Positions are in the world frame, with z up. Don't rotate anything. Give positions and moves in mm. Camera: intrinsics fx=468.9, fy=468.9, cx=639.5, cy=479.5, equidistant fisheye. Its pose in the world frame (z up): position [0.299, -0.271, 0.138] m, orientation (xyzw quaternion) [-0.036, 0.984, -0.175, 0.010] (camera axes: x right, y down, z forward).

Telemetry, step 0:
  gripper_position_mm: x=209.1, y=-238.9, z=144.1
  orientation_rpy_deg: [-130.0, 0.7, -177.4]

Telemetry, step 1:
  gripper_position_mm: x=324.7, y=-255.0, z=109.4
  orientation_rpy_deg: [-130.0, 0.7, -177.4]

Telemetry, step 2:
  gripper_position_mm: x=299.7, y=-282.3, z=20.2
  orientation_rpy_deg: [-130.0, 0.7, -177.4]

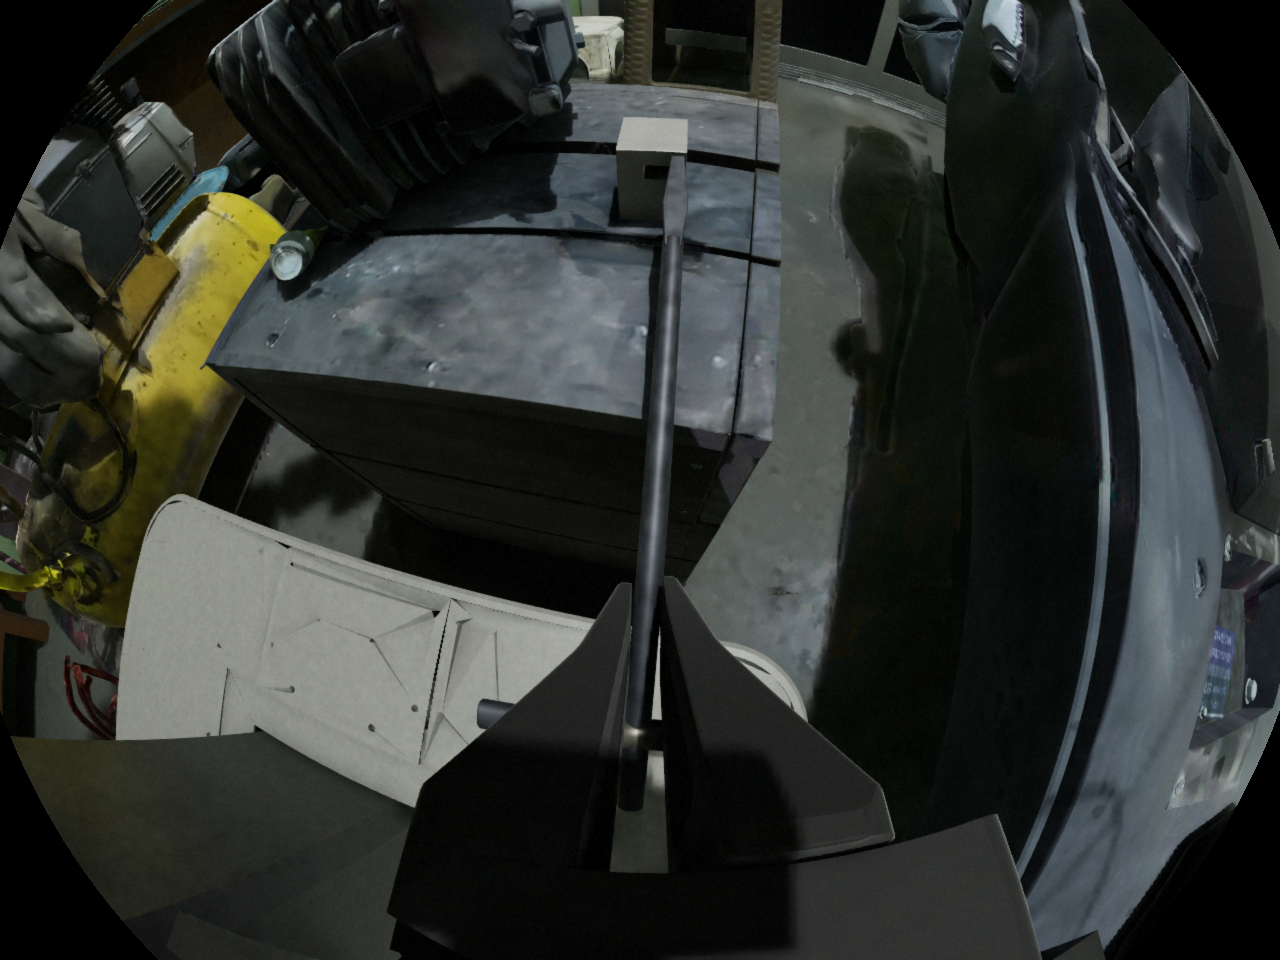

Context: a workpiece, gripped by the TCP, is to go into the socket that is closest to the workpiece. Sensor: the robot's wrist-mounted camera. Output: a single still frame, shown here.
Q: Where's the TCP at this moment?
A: x=299.7, y=-282.3, z=20.2
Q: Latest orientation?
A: [-130.0, 0.7, -177.4]
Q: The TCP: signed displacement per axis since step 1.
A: x=-25.0, y=-27.3, z=-89.2
